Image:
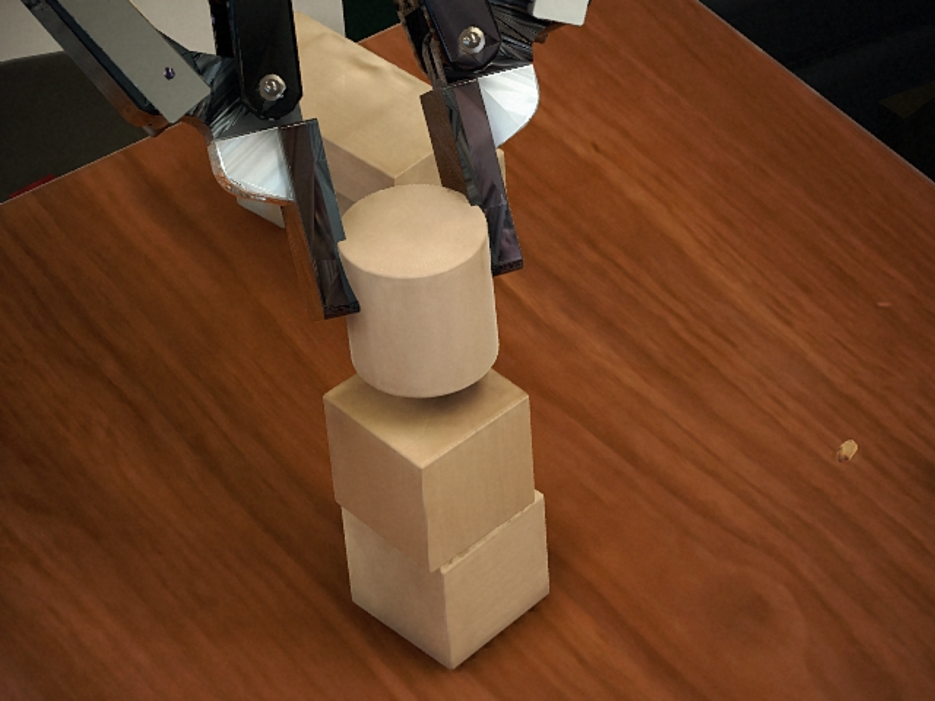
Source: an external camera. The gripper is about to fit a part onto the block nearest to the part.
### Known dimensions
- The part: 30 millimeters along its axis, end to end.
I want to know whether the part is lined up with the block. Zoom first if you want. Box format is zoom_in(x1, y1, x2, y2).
zoom_in(250, 150, 630, 530)
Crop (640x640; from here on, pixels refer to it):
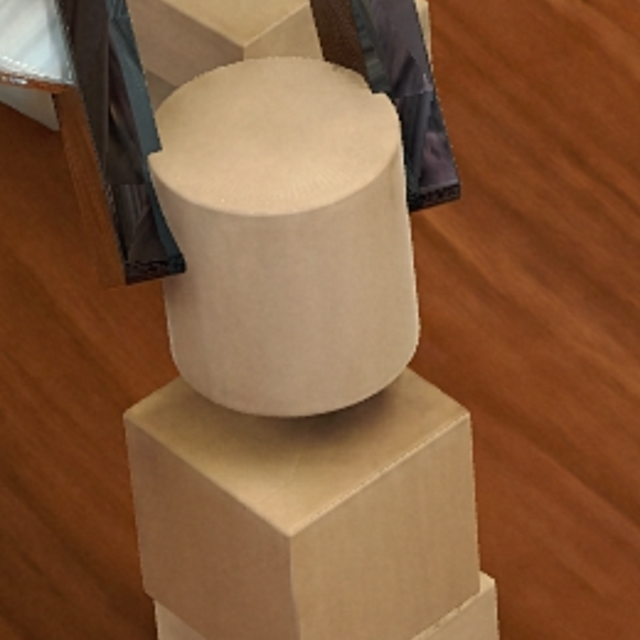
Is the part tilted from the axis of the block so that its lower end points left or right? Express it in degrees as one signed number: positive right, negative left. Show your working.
Lower end at (295, 338)
30 mm back along its center line: (273, 131)
If it were straight, that would be at (278, 139)
The difference has a component of 5.1 px left
At about 9.03 px/mm, that's 5.1 / 9.03 = 0.6 mm
Its top leans asin(0.6 / 30) = 1° that way, so its lower end points right
Answer: 1
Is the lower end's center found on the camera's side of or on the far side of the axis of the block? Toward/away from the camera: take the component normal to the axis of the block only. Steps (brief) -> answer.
Lower end at (295, 338), block at (296, 410)
Gap along the axis ≈ 8.3 mm
Pushed straight on, it lands at (299, 391)
Its miss has a component of 18.3 px away from the camera
Scale that way ≈ 5.93 px/mm
Offset = 18.3 / 5.93 = 3.1 mm
Answer: far side
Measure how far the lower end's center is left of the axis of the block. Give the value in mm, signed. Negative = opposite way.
-0.6
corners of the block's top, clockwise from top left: (117, 410), (304, 289), (475, 409), (287, 536)
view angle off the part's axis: 50 degrees
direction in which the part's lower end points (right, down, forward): [0.07, 0.77, 0.64]
